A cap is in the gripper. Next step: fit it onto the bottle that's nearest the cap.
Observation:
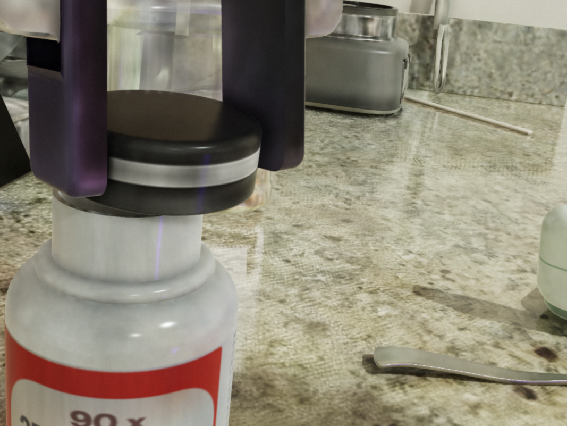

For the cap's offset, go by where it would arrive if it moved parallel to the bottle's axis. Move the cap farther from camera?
Yes
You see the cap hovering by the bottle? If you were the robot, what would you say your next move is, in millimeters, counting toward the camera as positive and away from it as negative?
-1.7 mm
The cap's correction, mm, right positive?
-6.2 mm
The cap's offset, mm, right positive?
6.2 mm
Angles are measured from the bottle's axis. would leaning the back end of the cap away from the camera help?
yes
